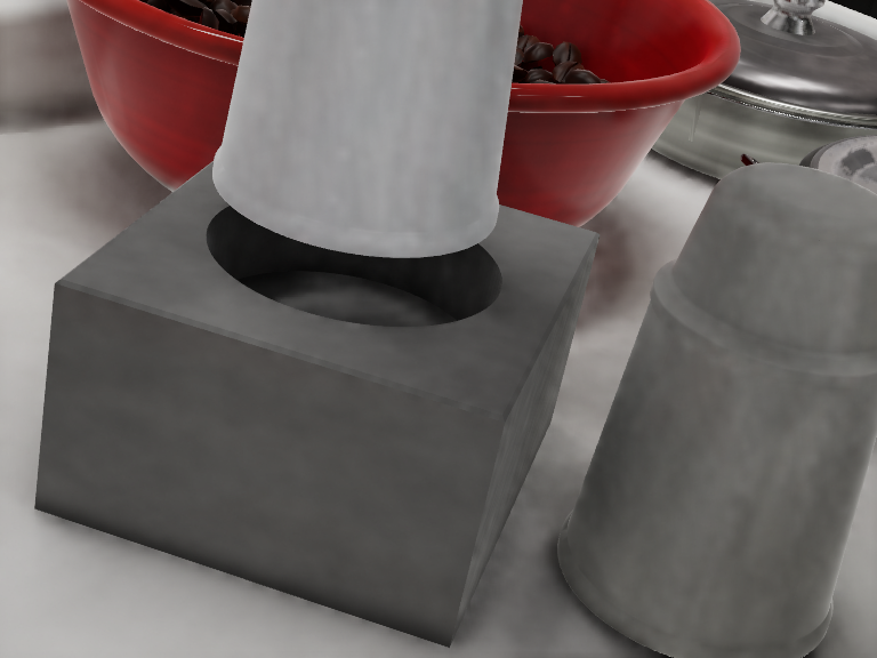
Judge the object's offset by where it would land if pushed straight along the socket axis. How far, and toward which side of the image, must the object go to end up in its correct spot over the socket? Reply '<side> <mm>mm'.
right 1.8mm
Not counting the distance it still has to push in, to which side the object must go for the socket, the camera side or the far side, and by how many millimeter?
To the camera side, 2.3 mm.
